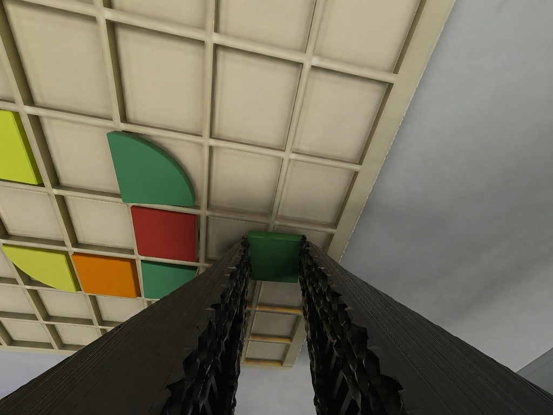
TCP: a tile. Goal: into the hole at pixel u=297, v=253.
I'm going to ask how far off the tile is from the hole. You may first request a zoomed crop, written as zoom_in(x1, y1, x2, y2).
zoom_in(180, 150, 360, 330)
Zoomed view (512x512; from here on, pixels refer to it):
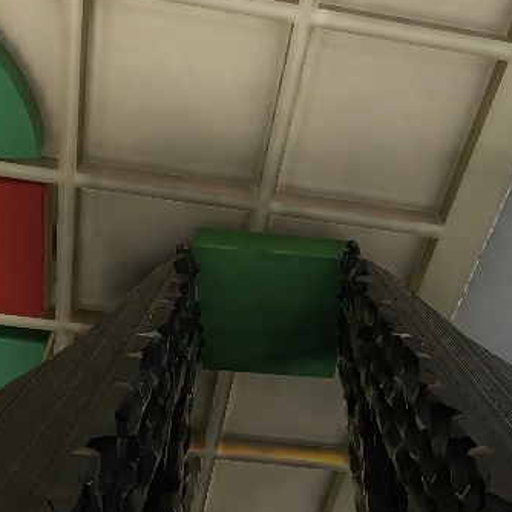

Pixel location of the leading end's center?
x=268, y=296

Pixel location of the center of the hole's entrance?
x=335, y=293

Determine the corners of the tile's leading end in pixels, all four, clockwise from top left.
x=195, y=225, x=359, y=240, x=331, y=358, x=186, y=347

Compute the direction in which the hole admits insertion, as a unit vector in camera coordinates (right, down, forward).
[-0.02, -0.47, 0.88]

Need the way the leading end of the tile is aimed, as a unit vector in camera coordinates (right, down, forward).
[-0.02, -0.47, 0.88]

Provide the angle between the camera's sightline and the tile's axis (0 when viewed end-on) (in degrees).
41

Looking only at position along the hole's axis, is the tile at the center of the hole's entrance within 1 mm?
yes

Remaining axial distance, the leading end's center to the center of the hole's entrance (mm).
0.5 mm

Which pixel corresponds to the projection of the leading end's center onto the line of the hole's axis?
x=335, y=295

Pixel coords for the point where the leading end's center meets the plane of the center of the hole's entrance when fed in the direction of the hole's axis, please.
x=268, y=294

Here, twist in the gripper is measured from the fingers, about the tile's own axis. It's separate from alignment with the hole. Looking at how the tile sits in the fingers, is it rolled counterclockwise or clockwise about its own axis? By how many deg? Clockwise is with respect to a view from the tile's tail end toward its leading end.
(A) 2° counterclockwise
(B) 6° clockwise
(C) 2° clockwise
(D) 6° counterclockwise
B

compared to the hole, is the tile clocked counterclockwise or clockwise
counterclockwise

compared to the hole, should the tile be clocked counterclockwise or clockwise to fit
clockwise

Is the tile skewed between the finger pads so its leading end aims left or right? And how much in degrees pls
0°

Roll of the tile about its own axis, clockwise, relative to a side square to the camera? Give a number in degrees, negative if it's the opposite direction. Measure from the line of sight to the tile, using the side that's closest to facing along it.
8
